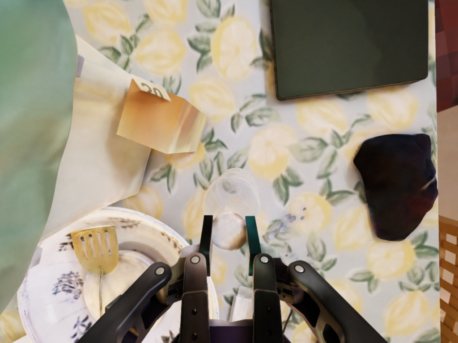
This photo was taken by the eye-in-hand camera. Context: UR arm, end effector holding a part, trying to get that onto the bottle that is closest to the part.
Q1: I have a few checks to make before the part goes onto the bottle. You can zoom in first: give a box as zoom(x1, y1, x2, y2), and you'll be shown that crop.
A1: zoom(180, 160, 280, 260)
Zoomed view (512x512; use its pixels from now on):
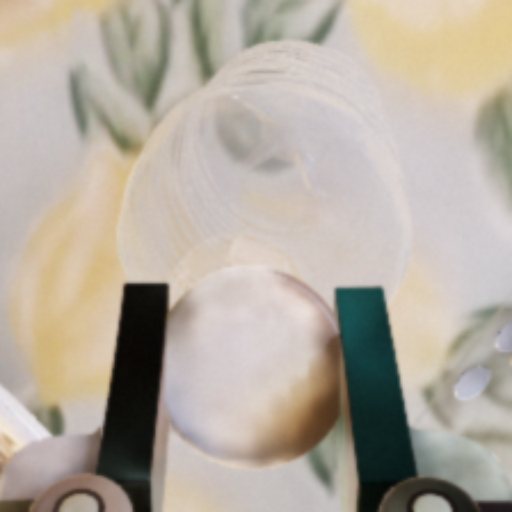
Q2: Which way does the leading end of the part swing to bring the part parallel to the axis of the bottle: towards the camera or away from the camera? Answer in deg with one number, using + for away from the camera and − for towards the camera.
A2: -16
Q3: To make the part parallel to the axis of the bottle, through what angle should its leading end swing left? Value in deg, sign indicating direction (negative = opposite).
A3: -2
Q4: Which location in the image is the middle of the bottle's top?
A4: (231, 325)
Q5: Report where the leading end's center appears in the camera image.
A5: (251, 357)
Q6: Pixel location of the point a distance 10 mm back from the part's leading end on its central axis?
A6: (252, 365)
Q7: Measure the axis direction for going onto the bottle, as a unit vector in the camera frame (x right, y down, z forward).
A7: [0.09, -0.11, 0.99]
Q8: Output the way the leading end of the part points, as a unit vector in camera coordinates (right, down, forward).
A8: [-0.01, 0.15, 0.99]
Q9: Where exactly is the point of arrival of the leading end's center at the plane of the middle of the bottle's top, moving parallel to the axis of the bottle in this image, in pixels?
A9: (254, 343)
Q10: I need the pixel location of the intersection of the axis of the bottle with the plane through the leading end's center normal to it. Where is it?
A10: (227, 338)
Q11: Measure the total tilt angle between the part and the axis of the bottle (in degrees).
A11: 16°
